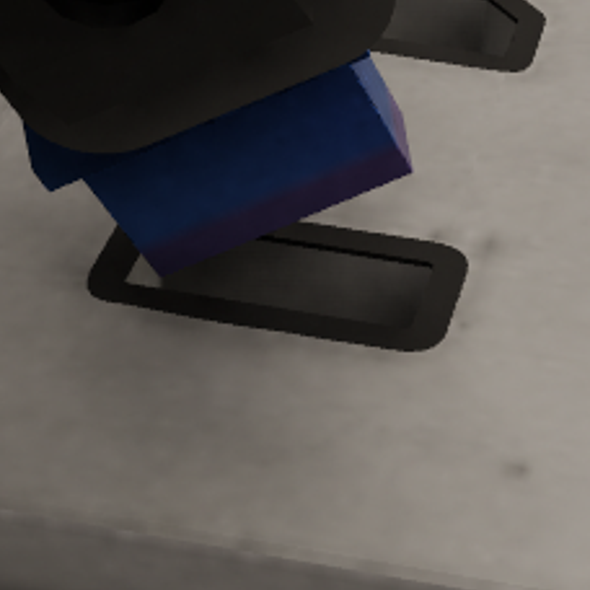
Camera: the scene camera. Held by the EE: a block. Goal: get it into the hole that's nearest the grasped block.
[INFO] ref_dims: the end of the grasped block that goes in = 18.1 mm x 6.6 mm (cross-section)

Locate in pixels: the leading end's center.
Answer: [283, 195]

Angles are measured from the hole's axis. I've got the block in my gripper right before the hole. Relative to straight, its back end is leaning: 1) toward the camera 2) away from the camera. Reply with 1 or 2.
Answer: 1

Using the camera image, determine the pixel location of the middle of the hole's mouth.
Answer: [280, 272]

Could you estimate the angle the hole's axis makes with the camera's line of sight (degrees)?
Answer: 52

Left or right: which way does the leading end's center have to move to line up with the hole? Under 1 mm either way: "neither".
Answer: neither

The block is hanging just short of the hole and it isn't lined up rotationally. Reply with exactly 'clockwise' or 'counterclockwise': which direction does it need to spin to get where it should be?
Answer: clockwise

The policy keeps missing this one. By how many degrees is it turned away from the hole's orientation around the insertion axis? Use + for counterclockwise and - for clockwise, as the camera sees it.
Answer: 18°

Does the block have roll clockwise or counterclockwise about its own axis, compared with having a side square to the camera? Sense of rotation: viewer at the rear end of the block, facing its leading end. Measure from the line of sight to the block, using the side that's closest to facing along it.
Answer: Clockwise

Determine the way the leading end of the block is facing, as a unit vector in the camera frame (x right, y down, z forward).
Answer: [0.34, 0.67, 0.66]

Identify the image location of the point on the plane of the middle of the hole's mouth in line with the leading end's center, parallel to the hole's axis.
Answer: [284, 269]

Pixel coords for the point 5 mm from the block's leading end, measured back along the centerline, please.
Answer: [247, 141]

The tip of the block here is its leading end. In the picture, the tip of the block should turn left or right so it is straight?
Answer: left
